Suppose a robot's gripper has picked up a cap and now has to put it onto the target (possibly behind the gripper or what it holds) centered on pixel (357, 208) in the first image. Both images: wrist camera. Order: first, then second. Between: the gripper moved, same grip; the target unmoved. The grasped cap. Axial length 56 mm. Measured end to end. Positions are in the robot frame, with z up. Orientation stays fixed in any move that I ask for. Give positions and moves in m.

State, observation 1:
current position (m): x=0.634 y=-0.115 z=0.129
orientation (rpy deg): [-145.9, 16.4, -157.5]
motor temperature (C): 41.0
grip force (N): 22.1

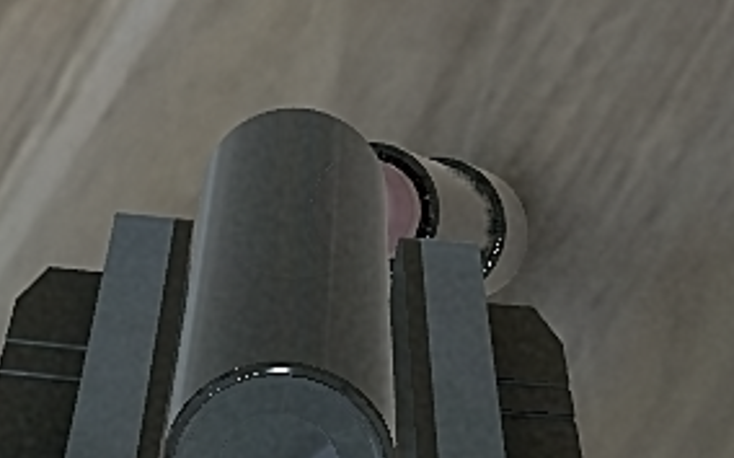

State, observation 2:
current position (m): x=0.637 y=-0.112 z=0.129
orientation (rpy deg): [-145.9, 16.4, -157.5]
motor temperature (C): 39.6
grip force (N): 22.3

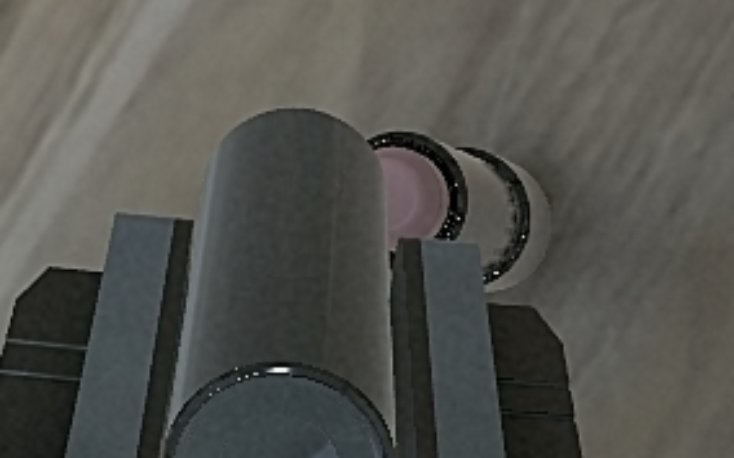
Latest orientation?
[-145.9, 16.4, -157.5]
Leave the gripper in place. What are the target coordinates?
x=0.637 y=-0.112 z=0.129
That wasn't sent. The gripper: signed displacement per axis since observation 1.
x=0.003 y=0.003 z=0.000
